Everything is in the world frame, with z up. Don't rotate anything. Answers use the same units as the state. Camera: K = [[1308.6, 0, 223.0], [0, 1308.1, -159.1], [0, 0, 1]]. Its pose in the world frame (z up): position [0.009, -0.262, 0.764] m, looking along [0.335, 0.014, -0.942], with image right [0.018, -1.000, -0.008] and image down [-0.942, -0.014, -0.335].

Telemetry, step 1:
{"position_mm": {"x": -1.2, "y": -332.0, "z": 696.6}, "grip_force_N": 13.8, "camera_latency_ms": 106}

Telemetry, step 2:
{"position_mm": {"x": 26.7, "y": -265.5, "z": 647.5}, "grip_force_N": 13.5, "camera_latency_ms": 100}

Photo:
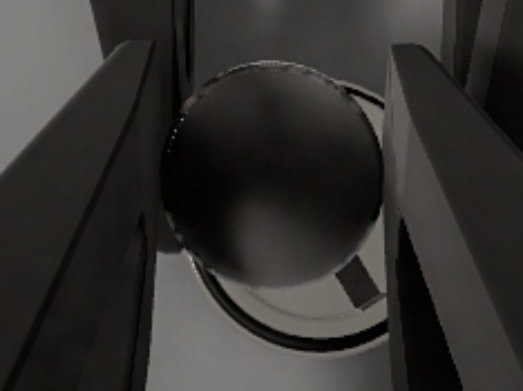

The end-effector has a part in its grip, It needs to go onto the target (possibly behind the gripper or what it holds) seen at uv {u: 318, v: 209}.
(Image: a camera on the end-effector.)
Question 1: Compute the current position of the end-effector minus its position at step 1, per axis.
{"x": 27.9, "y": 66.5, "z": -49.1}
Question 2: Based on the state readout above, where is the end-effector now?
{"x": 26.7, "y": -265.5, "z": 647.5}
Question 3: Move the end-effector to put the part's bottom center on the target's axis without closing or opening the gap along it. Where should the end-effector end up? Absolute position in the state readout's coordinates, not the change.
{"x": 24.9, "y": -270.9, "z": 647.5}
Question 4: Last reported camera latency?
100 ms
